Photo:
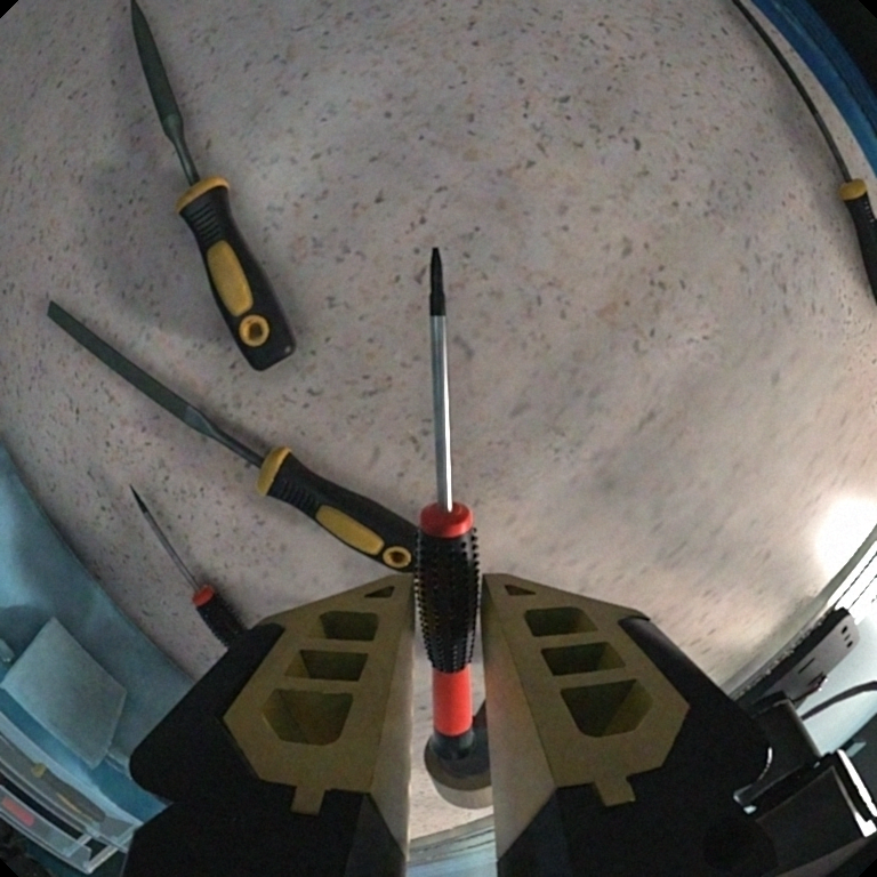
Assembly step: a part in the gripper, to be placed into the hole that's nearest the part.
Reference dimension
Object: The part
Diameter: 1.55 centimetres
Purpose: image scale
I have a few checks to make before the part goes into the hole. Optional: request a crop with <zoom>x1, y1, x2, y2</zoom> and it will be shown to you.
<zoom>380, 640, 550, 810</zoom>
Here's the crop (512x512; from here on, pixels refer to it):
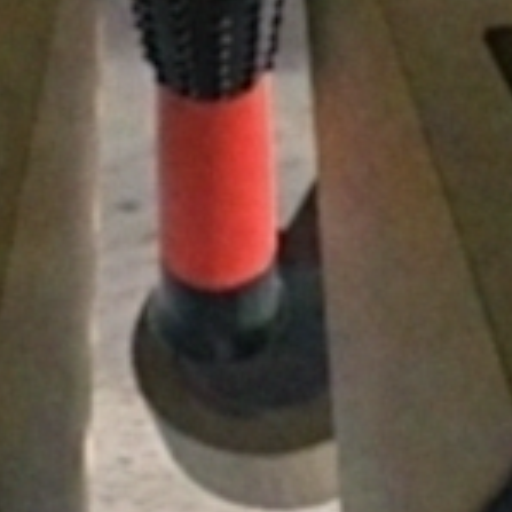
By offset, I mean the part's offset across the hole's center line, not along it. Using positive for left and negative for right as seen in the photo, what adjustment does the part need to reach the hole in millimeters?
-4.8 mm
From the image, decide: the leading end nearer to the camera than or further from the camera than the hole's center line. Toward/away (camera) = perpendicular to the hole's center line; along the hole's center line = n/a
further
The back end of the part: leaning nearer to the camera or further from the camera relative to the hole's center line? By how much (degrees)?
2 deg nearer
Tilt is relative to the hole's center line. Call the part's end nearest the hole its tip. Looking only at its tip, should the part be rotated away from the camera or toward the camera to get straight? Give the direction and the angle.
Toward the camera, 2°
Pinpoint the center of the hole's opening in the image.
(269, 336)
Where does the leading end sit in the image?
(218, 314)
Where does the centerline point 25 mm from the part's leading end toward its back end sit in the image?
(215, 203)
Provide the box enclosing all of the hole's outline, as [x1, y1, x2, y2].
[184, 268, 356, 409]
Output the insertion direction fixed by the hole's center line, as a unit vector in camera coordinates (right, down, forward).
[0.16, 0.93, 0.34]
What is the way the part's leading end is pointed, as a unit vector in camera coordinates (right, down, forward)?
[0.04, 0.94, 0.34]
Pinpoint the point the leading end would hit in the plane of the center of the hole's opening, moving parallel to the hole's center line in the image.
(219, 317)
